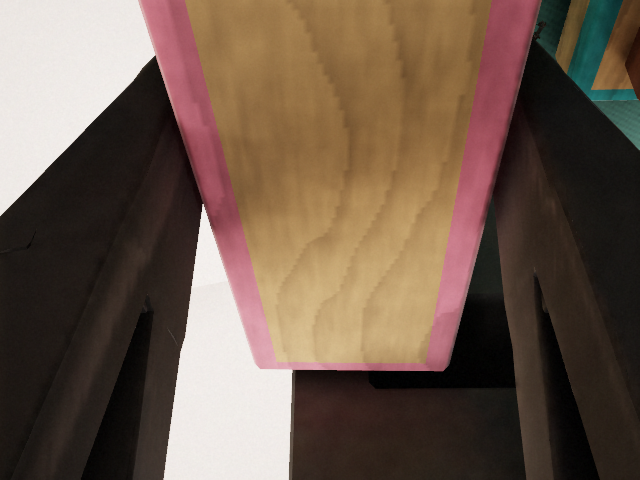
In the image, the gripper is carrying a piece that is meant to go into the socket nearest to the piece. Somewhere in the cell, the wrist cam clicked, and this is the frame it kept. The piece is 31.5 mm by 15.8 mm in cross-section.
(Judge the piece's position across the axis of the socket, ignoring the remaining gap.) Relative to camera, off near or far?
Near

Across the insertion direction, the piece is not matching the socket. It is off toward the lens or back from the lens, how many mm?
Toward the lens, 4 mm.

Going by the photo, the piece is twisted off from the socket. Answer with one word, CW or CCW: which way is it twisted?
CW

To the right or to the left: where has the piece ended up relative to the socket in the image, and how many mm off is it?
To the left, 19 mm

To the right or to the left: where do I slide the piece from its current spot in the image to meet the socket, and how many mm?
To the right, 19 mm

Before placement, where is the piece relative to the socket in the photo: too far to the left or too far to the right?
It's too far to the left.

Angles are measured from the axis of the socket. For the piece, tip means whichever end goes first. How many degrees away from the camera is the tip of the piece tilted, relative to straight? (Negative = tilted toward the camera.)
4°
